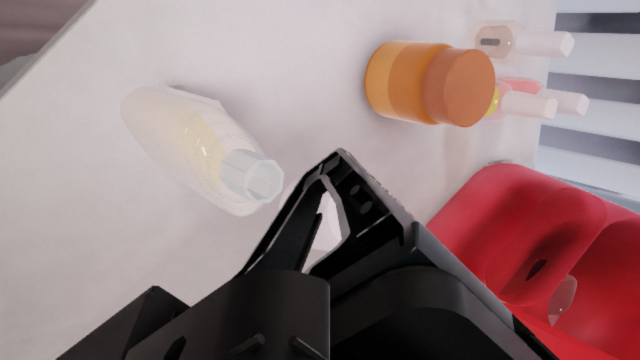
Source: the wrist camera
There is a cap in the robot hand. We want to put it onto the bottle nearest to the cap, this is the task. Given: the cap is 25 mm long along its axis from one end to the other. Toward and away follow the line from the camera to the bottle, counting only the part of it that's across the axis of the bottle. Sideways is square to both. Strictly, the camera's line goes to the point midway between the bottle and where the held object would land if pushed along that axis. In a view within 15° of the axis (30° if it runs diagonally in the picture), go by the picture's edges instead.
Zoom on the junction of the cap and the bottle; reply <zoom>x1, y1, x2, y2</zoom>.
<zoom>200, 130, 380, 310</zoom>
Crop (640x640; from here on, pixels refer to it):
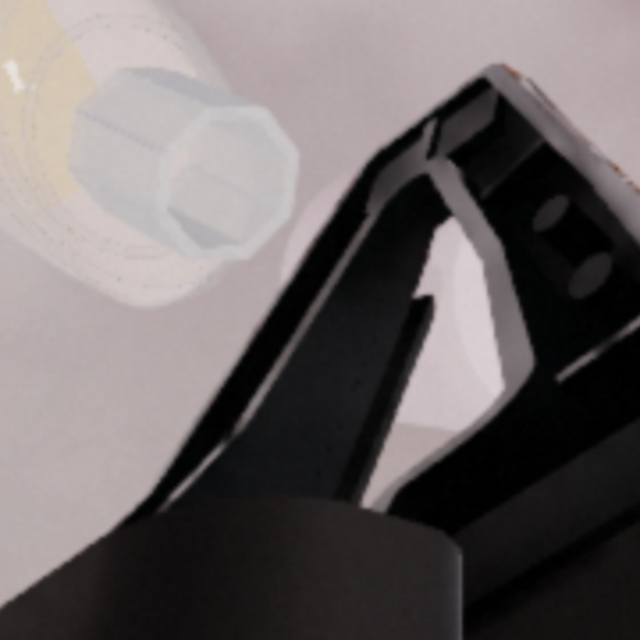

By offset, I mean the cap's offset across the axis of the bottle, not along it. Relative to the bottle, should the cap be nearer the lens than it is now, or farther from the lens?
Farther

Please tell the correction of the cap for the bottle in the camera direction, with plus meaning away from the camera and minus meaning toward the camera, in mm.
+4.7 mm

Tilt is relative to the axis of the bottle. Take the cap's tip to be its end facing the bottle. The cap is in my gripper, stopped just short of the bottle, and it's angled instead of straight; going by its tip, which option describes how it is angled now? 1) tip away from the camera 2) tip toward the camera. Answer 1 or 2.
1

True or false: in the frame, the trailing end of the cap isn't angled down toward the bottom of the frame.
True

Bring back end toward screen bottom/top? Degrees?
Toward screen bottom, 14°
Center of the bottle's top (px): [228, 184]
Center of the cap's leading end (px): [393, 290]
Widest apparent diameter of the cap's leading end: 259 px
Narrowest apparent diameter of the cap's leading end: 219 px
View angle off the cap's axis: 32 deg
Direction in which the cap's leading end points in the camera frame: [-0.54, 0.05, 0.84]
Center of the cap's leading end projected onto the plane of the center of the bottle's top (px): [182, 183]
